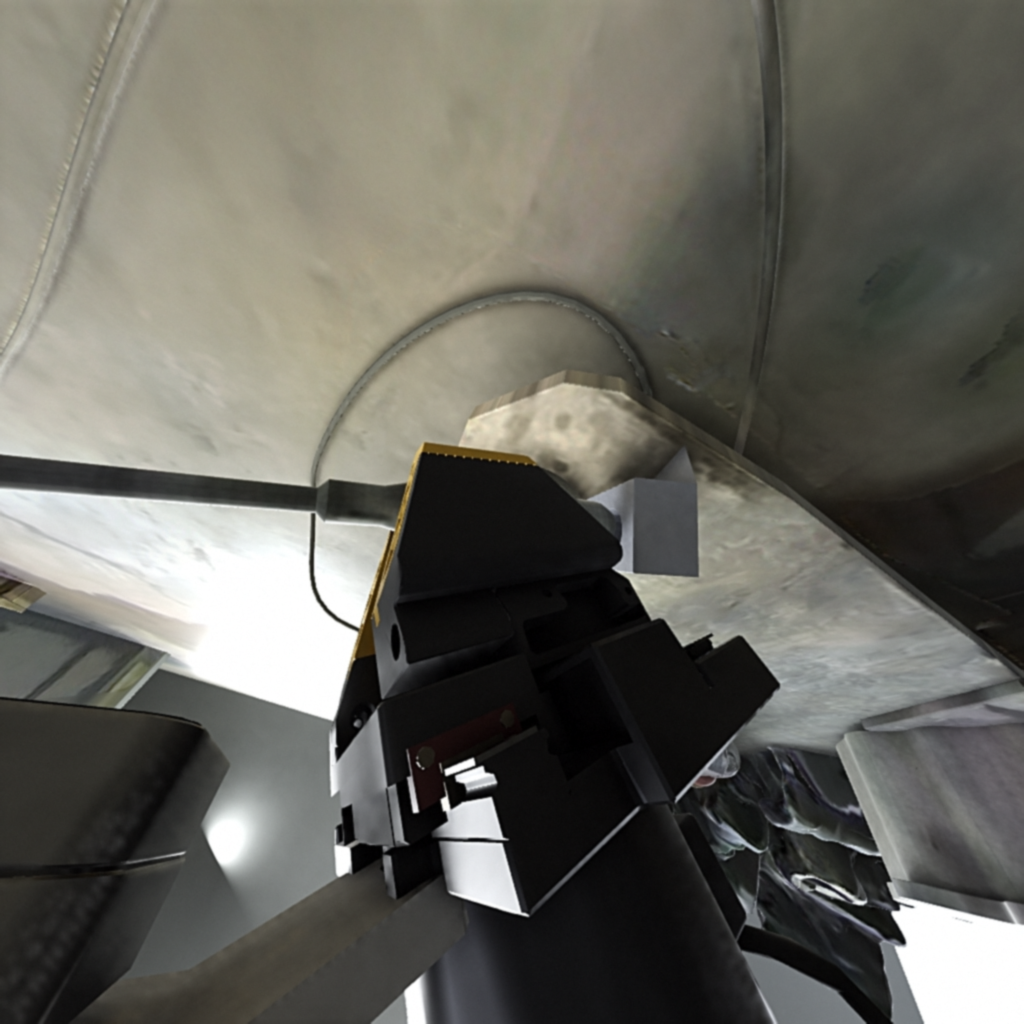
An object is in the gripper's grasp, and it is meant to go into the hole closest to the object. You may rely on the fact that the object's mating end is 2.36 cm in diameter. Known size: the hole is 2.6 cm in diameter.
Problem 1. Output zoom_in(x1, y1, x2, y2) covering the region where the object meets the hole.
zoom_in(540, 470, 660, 590)
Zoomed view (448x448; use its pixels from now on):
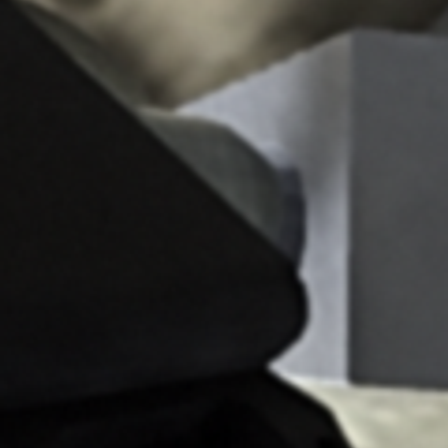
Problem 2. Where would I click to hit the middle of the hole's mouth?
(262, 232)
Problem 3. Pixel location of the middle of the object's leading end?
(232, 207)
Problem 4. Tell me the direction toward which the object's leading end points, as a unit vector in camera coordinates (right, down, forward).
[0.84, 0.08, 0.53]
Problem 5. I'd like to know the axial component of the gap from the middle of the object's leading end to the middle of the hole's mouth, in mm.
6.9
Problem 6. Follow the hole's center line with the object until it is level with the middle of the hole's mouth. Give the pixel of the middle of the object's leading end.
(279, 211)
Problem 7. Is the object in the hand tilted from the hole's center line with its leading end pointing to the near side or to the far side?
far side
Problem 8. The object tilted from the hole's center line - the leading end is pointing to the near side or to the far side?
far side
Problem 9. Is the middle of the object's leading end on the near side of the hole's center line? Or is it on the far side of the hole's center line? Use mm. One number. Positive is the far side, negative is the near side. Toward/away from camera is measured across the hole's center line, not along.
-4.8
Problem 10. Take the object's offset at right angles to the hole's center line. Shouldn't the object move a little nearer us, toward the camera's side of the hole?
No
